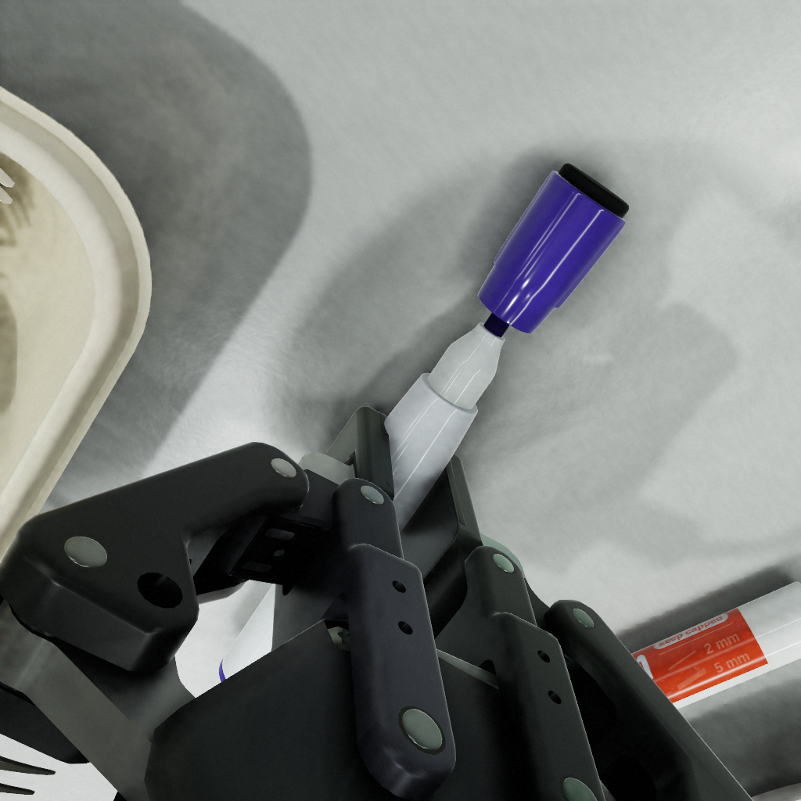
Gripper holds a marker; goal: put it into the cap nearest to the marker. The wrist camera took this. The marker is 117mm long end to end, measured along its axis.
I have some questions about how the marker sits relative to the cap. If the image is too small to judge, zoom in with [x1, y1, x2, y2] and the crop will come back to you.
[400, 250, 560, 410]
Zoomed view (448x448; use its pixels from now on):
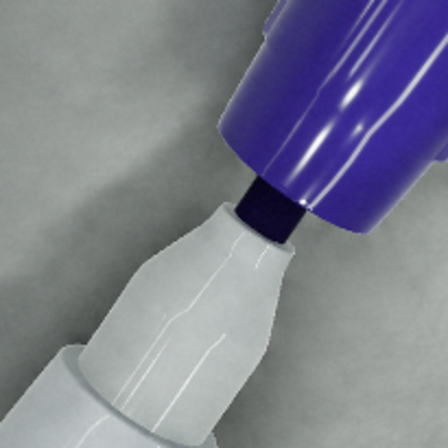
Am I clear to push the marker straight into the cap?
Yes. It's lined up and straight, so slide it straight in.
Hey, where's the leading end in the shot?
[291, 178]
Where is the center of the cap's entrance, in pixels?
[294, 177]
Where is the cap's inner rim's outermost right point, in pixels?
[360, 225]
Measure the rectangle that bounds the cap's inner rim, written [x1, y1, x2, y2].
[226, 129, 360, 227]
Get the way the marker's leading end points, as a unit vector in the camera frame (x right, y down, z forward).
[0.53, -0.79, -0.32]
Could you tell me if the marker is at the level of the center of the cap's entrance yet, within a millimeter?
yes
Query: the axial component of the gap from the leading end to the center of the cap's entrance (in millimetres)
0.2 mm
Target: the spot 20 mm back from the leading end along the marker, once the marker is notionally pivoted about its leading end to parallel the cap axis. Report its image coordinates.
[146, 380]
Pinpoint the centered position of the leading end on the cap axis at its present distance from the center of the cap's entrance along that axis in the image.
[293, 179]
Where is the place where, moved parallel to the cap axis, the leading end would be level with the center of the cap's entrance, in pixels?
[292, 176]
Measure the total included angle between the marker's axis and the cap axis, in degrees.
2°
